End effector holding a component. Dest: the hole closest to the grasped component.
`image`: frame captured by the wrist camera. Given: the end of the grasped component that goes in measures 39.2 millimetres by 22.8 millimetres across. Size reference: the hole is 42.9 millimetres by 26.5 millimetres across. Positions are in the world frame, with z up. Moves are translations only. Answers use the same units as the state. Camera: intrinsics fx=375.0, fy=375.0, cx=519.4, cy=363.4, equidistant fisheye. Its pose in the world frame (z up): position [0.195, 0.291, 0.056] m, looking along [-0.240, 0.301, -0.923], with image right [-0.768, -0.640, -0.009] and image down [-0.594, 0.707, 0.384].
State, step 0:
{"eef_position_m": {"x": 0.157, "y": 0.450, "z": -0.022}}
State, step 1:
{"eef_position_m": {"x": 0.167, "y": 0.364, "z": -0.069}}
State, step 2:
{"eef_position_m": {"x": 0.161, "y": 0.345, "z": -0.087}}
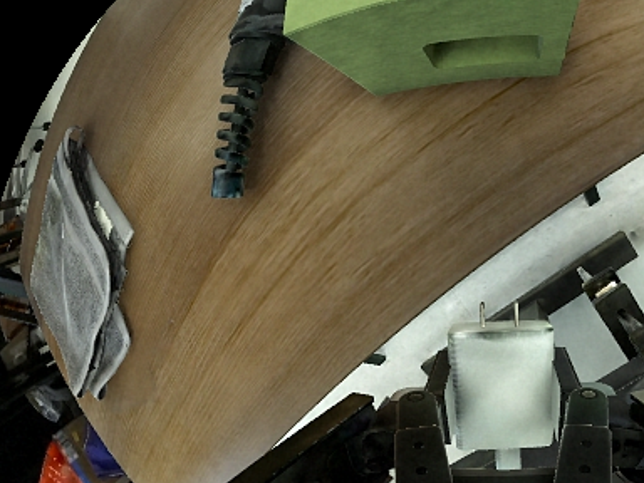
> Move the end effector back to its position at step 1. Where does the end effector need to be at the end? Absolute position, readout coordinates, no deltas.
{"x": 0.167, "y": 0.364, "z": -0.069}
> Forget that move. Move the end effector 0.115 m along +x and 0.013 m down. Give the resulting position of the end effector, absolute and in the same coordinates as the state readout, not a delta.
{"x": 0.276, "y": 0.345, "z": -0.100}
